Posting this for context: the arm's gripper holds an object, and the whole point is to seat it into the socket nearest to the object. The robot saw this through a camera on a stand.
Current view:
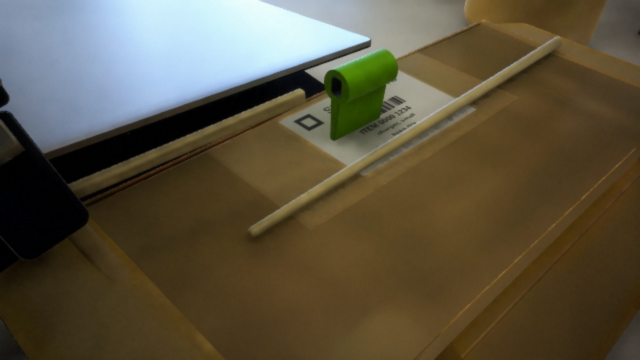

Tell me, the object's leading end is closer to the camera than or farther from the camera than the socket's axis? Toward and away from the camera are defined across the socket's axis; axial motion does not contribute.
Closer
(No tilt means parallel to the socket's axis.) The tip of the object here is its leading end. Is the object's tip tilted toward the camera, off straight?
Yes.
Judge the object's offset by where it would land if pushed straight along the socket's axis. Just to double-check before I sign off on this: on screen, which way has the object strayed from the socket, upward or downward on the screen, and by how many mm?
Upward, 2.0 mm
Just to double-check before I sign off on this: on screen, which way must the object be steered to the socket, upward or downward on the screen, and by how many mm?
Downward, 2.0 mm
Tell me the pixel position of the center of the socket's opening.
(336, 87)
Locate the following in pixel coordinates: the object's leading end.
(303, 95)
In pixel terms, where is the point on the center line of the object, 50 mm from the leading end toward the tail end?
(172, 149)
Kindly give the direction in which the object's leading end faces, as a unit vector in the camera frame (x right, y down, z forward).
[0.82, -0.40, 0.41]
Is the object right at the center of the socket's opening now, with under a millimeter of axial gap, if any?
No
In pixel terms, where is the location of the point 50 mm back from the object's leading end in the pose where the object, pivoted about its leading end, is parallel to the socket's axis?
(181, 148)
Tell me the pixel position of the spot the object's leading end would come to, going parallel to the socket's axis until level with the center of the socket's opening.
(340, 79)
